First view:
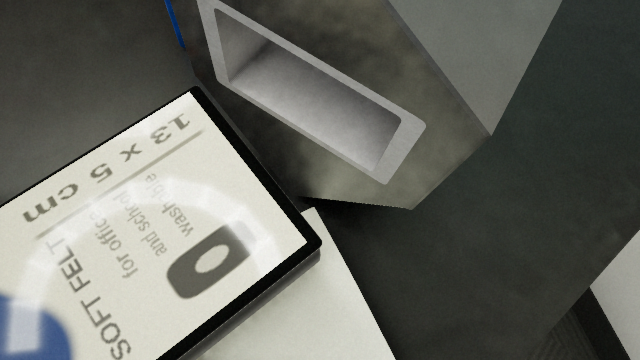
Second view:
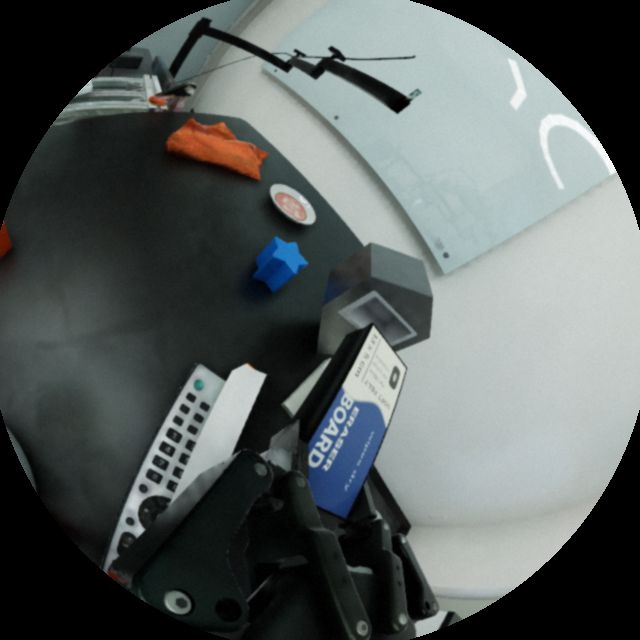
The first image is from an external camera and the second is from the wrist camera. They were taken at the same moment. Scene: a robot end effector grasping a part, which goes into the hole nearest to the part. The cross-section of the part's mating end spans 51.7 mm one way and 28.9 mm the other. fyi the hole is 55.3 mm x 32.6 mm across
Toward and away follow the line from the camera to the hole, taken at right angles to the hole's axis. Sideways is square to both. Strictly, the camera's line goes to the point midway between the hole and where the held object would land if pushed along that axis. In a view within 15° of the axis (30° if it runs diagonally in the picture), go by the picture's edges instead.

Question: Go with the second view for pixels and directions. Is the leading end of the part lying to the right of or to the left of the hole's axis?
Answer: Left
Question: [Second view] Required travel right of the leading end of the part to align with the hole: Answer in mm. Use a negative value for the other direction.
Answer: 1.7
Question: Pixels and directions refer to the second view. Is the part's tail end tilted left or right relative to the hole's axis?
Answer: Left
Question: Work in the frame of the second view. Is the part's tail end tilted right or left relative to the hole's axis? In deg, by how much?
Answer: 15.4 degrees left
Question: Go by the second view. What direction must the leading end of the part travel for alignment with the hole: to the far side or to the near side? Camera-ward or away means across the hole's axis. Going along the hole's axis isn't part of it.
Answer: Near side
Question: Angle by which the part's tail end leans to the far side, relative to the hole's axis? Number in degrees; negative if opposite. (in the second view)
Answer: -12.4
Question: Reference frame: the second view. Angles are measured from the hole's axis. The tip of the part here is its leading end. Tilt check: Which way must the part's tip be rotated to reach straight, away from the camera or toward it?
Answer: The tip must be rotated 12.4° toward the camera.
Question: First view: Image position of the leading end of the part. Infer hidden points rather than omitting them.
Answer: [264, 176]
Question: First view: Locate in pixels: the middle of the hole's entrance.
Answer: [301, 98]
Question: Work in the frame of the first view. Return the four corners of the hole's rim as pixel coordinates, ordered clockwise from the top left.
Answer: [213, 6], [403, 119], [372, 172], [228, 83]
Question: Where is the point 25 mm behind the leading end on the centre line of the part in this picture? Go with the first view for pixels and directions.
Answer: [184, 232]
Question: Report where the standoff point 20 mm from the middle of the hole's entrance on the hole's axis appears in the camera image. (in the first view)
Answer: [259, 150]
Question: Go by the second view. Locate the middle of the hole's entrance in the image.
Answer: [380, 323]
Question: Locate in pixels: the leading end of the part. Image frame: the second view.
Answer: [377, 351]
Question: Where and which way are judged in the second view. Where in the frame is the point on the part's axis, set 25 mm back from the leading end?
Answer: [368, 373]
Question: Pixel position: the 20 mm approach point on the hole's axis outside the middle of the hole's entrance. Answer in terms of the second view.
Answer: [380, 342]
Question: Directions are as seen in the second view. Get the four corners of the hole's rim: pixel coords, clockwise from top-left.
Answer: [344, 314], [375, 296], [412, 333], [383, 345]
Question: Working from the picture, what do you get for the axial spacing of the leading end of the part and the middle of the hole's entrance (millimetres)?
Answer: 23.6
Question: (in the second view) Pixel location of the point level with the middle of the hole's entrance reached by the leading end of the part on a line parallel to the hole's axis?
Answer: [378, 328]
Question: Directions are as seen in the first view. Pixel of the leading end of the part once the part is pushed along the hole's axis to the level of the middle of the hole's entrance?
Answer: [312, 115]
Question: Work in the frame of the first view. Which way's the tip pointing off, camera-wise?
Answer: Toward the camera.
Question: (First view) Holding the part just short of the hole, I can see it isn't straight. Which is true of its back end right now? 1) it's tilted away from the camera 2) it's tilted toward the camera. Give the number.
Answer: 1
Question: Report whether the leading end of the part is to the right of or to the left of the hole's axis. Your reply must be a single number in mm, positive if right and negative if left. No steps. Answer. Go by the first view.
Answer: 5.3
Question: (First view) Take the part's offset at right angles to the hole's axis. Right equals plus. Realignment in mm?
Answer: -5.3 mm
